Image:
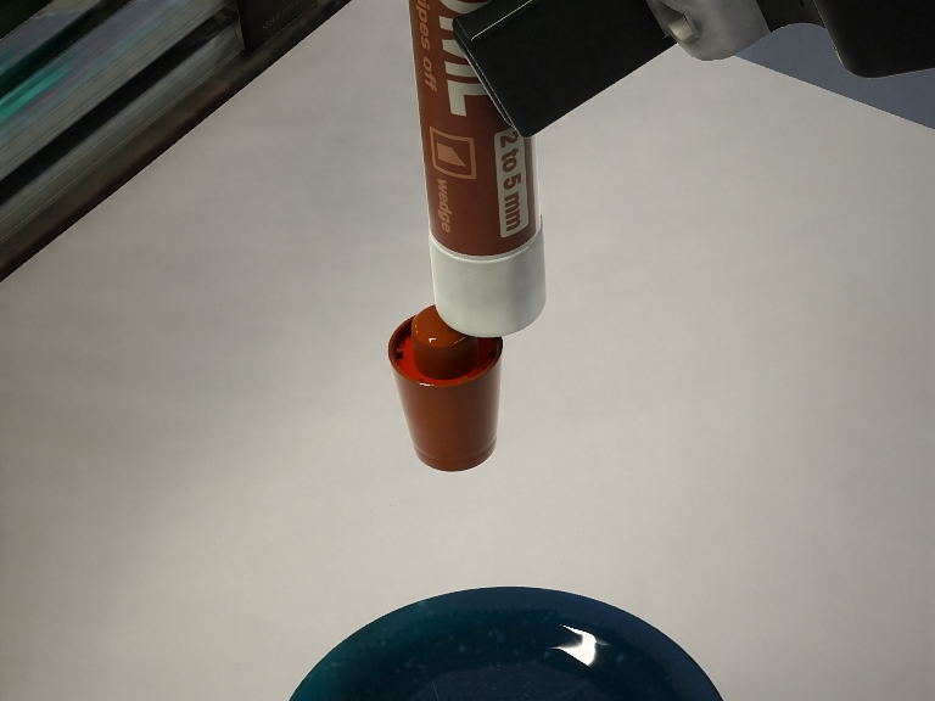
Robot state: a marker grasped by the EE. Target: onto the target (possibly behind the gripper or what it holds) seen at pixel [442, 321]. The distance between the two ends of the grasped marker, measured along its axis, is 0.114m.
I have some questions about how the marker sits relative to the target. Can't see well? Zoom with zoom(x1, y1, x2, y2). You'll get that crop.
zoom(330, 90, 630, 390)
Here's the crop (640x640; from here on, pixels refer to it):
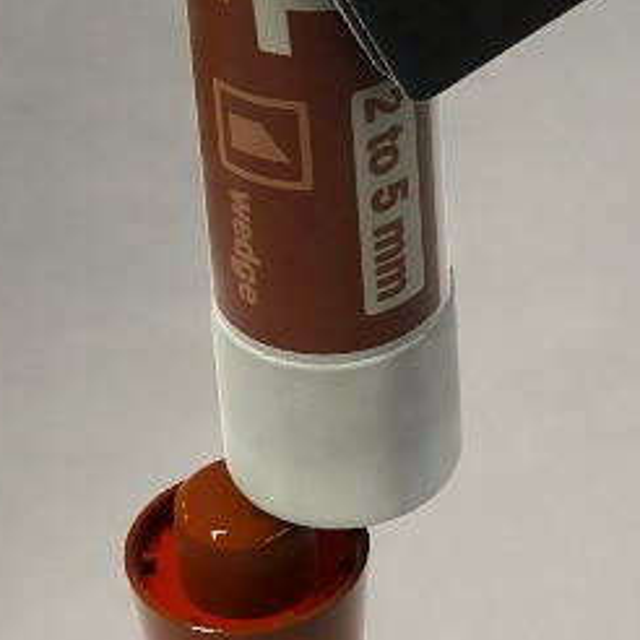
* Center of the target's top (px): [240, 494]
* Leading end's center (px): [343, 448]
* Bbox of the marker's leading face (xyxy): [224, 368, 462, 530]
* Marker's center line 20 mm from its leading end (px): [329, 248]
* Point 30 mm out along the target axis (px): [207, 187]
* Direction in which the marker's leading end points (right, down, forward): [0.06, 0.72, 0.70]
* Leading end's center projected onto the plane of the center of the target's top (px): [345, 461]
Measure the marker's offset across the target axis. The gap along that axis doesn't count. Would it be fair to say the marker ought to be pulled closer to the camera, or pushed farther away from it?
pulled
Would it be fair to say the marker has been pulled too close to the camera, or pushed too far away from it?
pushed
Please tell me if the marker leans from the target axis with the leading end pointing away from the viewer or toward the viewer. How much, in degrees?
1 degree away
